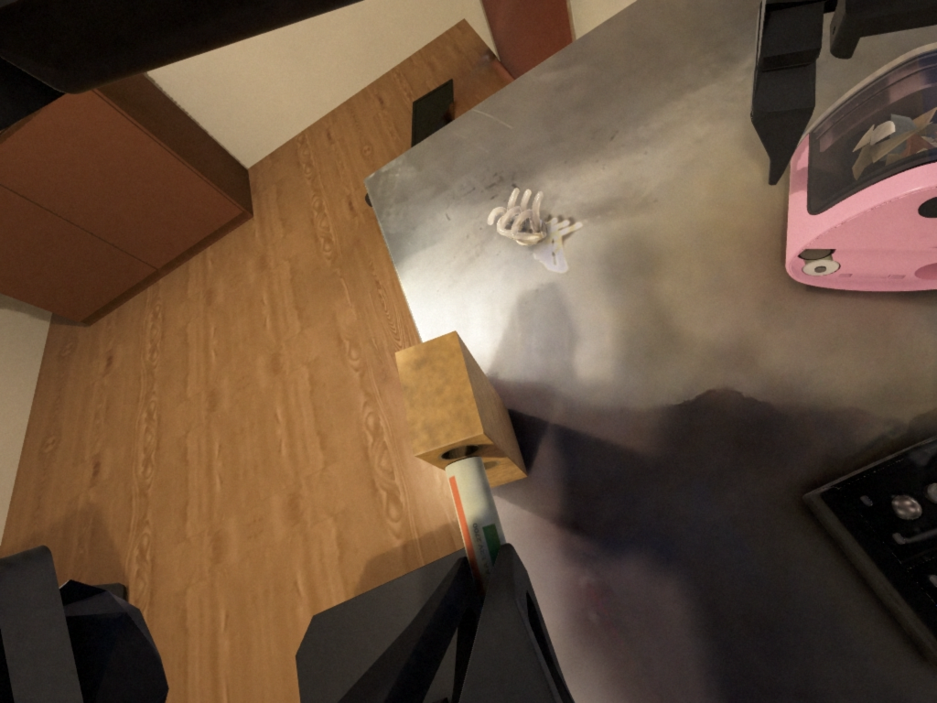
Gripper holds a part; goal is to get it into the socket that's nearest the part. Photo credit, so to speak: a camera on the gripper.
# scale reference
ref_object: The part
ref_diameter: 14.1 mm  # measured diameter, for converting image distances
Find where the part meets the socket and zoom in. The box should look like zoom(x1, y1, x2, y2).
zoom(370, 400, 540, 570)
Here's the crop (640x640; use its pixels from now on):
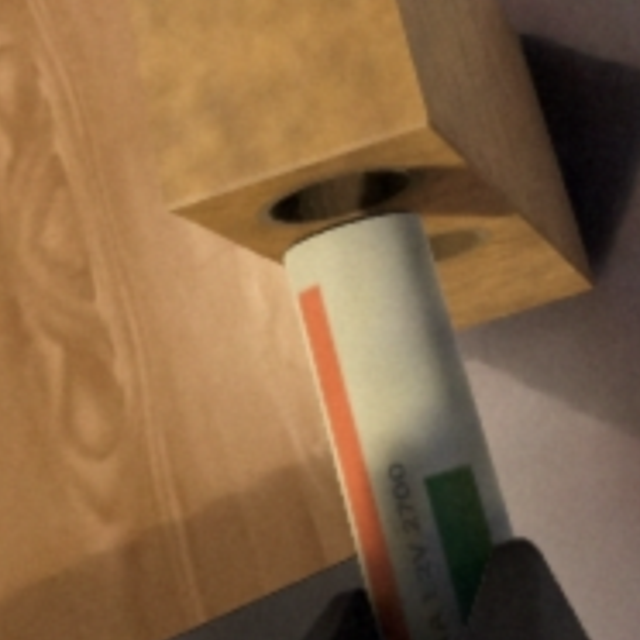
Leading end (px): (350, 230)
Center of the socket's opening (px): (340, 197)
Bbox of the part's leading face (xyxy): [282, 205, 418, 254]
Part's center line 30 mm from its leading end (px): (438, 551)
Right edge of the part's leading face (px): (419, 209)
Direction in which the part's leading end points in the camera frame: [-0.27, -0.86, 0.43]
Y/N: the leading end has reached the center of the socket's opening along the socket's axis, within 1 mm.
No
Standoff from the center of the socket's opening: 4.4 mm
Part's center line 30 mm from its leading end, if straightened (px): (428, 554)
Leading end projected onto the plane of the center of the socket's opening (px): (340, 187)
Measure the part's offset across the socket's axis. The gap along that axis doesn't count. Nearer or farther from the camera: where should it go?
farther
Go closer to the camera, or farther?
Farther.
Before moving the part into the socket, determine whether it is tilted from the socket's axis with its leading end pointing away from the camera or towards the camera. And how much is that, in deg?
Towards, 3°
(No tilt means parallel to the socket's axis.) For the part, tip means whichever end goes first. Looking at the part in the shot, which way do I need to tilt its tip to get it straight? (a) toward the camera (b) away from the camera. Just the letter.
b
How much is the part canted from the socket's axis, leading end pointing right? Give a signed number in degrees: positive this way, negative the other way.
-2
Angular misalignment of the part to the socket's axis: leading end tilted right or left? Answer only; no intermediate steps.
Left
